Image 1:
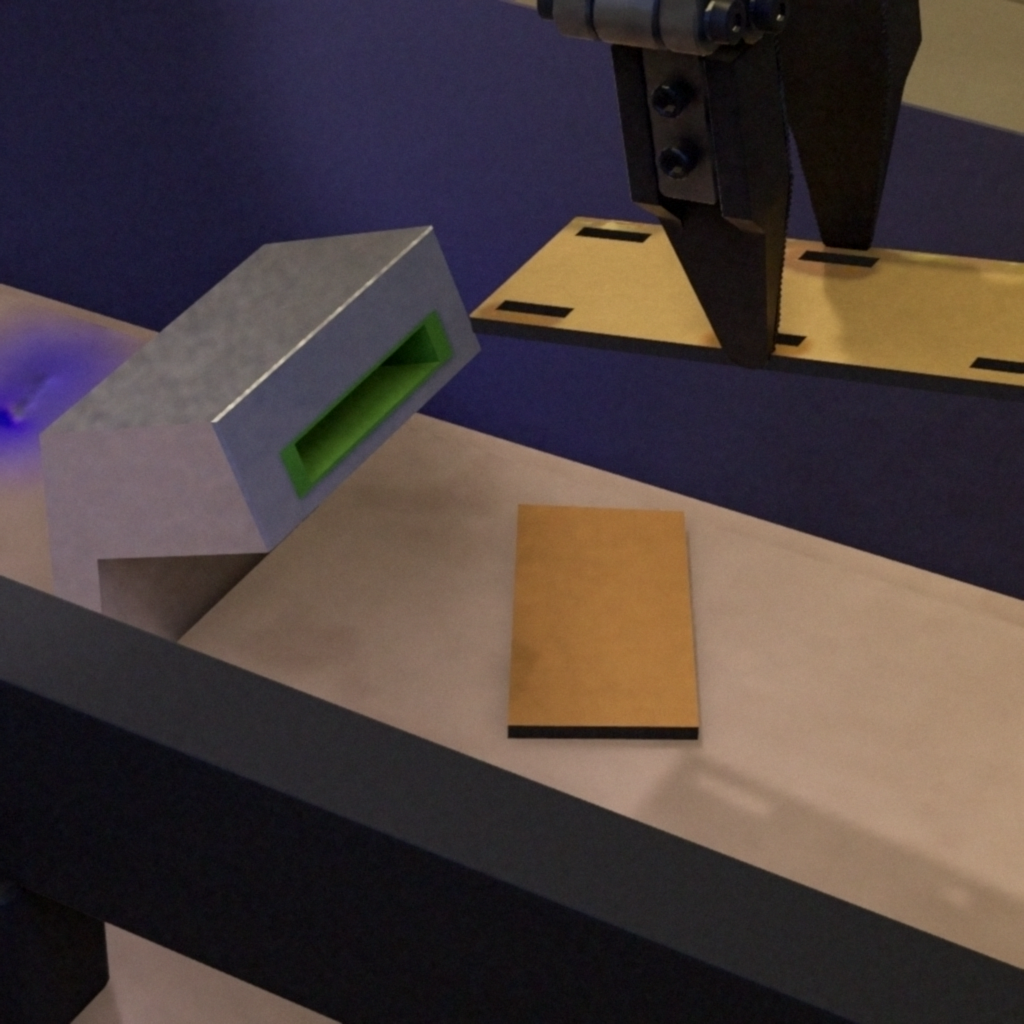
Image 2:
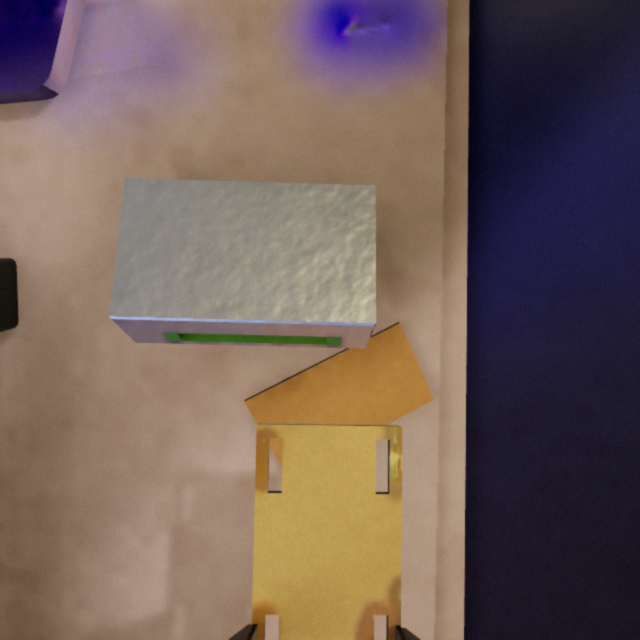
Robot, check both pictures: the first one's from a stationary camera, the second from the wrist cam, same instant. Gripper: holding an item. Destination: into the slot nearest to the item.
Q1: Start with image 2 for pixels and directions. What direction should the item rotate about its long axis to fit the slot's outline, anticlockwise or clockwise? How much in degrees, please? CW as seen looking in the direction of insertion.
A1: 1° anticlockwise

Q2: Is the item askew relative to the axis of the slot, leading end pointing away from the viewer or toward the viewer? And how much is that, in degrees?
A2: 12° toward

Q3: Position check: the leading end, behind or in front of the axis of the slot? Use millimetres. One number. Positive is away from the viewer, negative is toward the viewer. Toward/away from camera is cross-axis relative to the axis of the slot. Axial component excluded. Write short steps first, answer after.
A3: Image 2: leading end at [329, 424], slot at [253, 339]
Image 1: leading end at [525, 273], slot at [369, 401]
Let g be the gap along the axis, d the offset away from image 2's camera, and s the offset to the right in image 2
s ≈ 20.4 mm
In image 2 it looks 20.3 mm out along the axis: 0.97 g + 0.25 d - 0.01 s = 20.3
In image 1 it looks -19.2 mm across the axis (down is positive): 0.9 d - 0.43 s = -19.2
Solving: g = 24.1 mm, d = -11.6 mm
=> -11.6

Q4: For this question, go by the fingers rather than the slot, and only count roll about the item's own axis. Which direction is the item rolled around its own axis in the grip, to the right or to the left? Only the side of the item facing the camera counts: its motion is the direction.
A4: Right

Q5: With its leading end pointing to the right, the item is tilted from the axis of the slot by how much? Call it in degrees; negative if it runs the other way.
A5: -1

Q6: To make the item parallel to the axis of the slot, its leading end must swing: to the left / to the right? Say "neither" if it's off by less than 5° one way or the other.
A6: neither
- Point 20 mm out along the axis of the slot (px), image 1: [463, 395]
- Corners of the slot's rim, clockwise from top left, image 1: [294, 444], [424, 323], [439, 361], [311, 483]
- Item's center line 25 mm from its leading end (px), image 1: [657, 288]
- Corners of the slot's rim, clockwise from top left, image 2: [177, 333], [327, 337], [326, 344], [182, 340]
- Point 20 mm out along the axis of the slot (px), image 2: [249, 412]
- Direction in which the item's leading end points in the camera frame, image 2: [0.02, -1.00, 0.08]
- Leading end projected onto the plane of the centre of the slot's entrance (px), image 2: [331, 330]
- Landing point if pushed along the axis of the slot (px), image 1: [411, 284]

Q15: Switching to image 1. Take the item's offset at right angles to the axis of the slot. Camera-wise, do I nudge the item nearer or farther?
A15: nearer

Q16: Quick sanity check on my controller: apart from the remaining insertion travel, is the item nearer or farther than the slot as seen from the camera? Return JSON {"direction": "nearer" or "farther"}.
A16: {"direction": "farther"}

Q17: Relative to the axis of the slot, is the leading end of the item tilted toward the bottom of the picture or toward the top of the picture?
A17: Up

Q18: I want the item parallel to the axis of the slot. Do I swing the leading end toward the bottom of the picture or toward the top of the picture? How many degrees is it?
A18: 10° down
